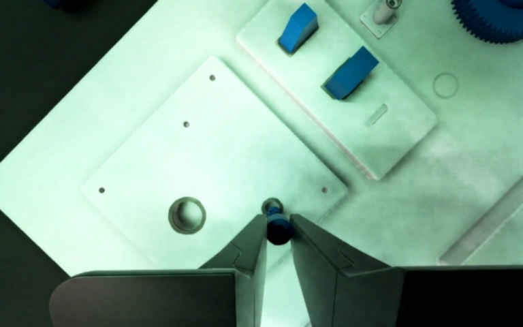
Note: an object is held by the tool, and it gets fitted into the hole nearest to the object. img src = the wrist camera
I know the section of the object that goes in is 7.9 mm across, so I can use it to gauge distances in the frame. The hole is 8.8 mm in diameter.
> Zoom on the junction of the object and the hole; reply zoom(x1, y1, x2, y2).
zoom(230, 160, 330, 260)
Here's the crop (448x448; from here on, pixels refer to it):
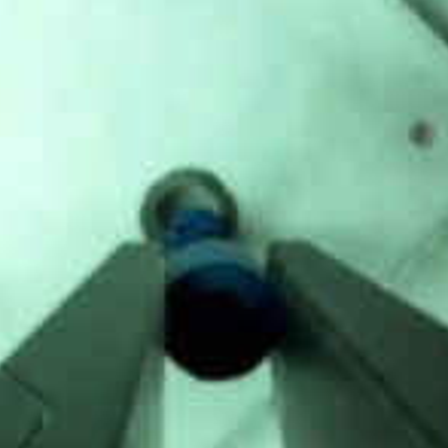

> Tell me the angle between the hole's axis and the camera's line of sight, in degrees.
13

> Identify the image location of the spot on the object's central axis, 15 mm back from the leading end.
(207, 278)

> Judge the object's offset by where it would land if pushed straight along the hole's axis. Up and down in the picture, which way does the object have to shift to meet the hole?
Up

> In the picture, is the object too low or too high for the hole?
It's too low in the picture.

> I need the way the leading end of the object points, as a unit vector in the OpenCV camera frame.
[-0.02, -0.09, 1.00]

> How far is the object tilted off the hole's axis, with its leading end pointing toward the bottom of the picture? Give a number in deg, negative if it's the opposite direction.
-4

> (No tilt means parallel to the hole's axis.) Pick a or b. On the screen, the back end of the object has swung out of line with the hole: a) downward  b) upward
a

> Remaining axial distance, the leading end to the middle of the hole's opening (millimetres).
Unclear from nearly end-on: about 0 to 15 mm. A side view would settle it.

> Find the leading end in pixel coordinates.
(197, 237)

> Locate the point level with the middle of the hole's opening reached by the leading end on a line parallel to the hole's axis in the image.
(196, 231)

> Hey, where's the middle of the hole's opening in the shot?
(188, 218)

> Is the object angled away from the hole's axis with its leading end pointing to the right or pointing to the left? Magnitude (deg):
1° left

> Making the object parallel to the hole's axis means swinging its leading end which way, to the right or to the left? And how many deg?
1° right
